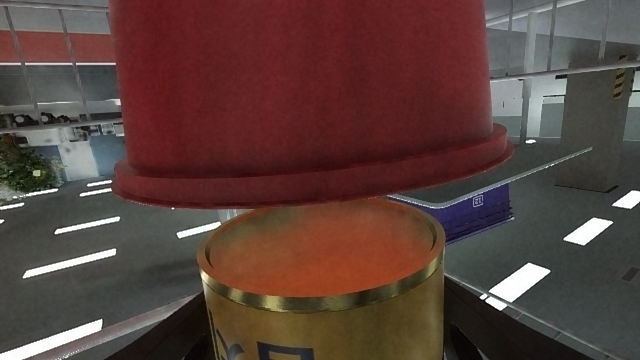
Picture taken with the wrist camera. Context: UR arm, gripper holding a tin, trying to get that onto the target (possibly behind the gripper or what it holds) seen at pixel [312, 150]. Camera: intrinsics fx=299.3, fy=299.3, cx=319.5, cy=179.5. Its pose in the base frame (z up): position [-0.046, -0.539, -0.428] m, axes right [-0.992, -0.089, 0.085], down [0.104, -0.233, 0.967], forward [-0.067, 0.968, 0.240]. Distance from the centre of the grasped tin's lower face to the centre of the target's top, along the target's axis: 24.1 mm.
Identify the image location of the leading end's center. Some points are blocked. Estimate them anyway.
(320, 227)
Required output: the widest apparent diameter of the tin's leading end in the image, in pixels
249
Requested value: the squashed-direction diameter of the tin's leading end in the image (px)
98
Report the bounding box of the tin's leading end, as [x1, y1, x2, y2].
[196, 195, 445, 297]
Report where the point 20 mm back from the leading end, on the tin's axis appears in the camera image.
(324, 283)
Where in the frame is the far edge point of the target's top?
(311, 134)
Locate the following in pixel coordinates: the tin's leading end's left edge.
(204, 237)
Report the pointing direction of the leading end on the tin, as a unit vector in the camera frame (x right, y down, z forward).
[-0.08, -0.97, -0.21]
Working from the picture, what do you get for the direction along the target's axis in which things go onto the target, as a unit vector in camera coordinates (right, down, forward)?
[-0.08, -0.97, -0.24]
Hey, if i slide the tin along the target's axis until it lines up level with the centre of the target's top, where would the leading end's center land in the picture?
(313, 153)
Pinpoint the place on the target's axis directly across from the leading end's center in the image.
(319, 219)
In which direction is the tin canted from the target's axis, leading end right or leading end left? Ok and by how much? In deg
1° right
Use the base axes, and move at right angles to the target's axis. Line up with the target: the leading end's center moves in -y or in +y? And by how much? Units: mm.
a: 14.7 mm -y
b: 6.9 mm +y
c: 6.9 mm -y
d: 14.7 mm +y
b
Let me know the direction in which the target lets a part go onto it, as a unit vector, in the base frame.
[0.00, 0.00, -1.00]
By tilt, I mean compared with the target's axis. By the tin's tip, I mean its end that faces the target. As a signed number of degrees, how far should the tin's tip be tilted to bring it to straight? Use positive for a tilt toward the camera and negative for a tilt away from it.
+2°
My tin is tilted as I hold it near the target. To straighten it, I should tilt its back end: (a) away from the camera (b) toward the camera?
a
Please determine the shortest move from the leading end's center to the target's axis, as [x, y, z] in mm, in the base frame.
[-0.3, 6.9, 0.0]
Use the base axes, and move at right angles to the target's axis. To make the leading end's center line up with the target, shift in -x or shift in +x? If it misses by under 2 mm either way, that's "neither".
neither
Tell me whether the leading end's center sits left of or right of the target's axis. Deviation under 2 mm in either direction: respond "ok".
ok
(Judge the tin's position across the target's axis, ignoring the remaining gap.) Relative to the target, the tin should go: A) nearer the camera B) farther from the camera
B
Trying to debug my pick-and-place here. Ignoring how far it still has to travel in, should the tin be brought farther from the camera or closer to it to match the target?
Farther
